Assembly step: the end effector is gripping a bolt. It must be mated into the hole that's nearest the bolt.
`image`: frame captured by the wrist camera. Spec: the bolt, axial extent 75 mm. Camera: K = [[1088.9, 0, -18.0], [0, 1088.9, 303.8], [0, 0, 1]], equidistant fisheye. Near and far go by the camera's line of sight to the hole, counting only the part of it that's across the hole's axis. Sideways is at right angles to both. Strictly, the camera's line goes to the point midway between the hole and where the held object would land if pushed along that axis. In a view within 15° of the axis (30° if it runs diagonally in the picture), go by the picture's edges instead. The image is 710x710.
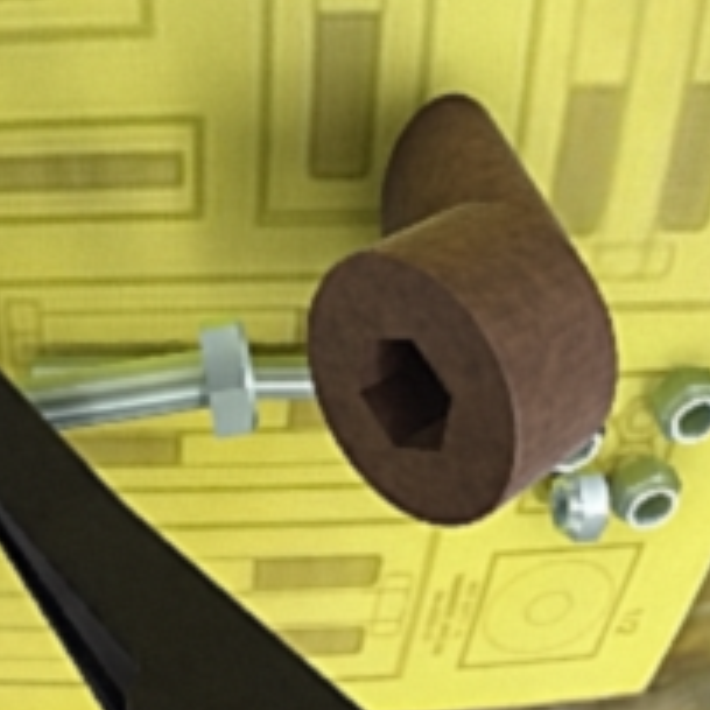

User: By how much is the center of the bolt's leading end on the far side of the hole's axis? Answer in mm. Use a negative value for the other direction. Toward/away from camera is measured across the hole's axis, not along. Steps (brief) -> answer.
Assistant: Leading end at (250, 371), hole at (403, 394)
Gap along the axis ≈ 13.1 mm
Pushed straight in, it lands at (330, 332)
Its miss has a component of 36.9 px away from the camera
Scale that way ≈ 4.96 px/mm
Offset = 36.9 / 4.96 = 7.4 mm
Final answer: 7.4
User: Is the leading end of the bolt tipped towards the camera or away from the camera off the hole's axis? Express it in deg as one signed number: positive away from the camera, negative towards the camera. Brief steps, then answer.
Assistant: If it were straight, the bolt would be seen about 58° from end-on
It's seen about 89° from end-on
Its tail end leans 89 - 58 = 31° away from the camera, so its leading end points towards the camera
Final answer: -31
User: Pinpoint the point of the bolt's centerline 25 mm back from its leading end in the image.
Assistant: (46, 403)
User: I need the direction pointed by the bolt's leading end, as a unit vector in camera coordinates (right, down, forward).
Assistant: [0.96, -0.16, -0.21]
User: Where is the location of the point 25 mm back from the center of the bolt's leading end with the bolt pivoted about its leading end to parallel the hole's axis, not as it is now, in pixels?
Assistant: (73, 455)
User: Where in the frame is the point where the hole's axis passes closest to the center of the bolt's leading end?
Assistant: (323, 439)
